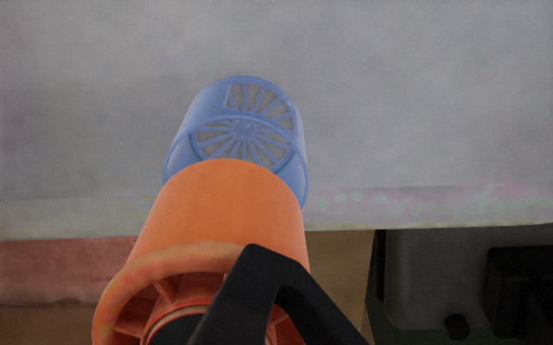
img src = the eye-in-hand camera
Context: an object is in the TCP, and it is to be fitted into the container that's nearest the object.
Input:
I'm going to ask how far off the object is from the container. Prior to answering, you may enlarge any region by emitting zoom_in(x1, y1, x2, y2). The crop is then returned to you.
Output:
zoom_in(80, 15, 410, 345)
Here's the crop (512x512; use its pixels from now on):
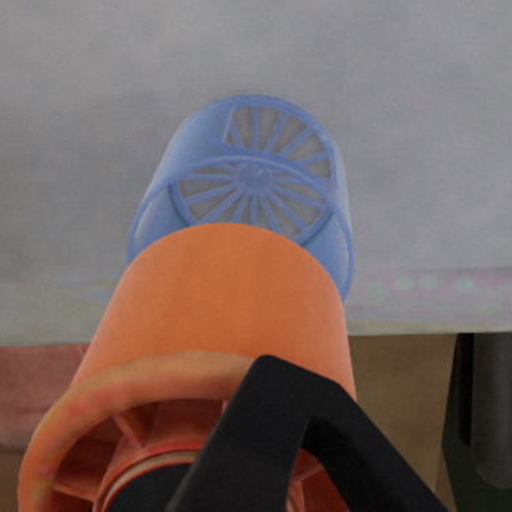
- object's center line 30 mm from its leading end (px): x=215, y=415
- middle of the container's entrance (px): x=240, y=262

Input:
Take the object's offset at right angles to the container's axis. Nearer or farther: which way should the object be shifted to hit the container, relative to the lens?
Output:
Farther

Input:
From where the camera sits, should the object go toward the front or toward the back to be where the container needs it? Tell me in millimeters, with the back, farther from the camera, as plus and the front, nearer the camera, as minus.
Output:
+2.1 mm
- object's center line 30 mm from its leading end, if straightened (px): x=213, y=413
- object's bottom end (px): x=228, y=325
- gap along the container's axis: 32.4 mm
